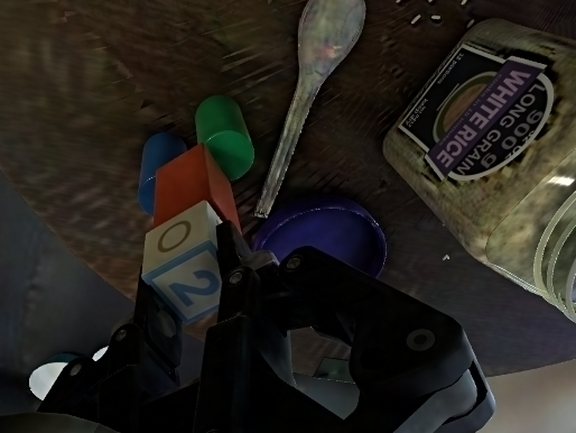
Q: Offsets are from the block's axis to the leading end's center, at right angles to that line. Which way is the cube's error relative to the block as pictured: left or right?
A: Left
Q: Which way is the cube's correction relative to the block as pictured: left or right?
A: Right
